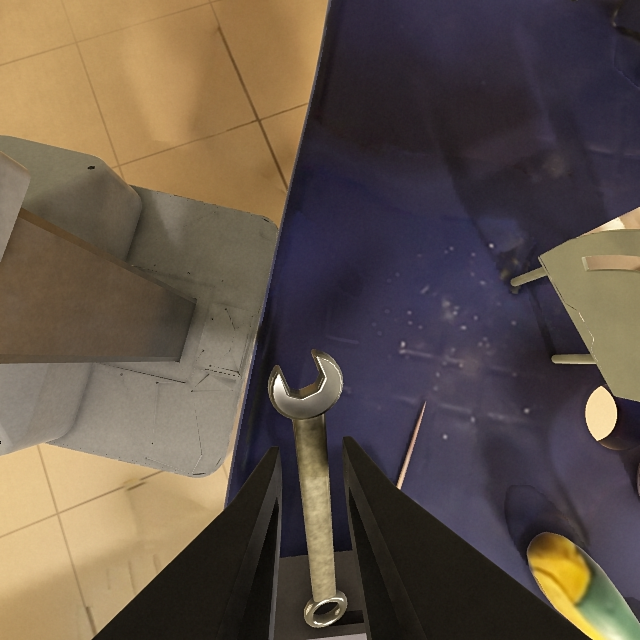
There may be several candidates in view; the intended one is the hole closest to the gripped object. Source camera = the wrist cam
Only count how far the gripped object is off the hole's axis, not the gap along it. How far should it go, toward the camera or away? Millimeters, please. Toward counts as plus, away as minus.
-1.9 mm

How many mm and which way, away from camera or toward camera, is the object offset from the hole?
1.9 mm toward the camera.

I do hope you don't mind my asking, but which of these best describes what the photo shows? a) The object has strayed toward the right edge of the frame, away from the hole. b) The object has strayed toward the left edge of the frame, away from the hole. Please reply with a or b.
b

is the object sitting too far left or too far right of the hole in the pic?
too far left

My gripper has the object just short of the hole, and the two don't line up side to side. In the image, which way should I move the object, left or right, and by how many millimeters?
Right, 9.0 mm

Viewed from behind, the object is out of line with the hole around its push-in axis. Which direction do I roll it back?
Clockwise

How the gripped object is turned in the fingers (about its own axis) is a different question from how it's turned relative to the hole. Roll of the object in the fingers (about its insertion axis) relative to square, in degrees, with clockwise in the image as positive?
-13°

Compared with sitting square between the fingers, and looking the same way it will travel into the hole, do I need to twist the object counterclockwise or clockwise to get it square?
clockwise

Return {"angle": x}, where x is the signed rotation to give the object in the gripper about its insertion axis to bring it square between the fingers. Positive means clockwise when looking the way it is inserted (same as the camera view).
{"angle": 13}
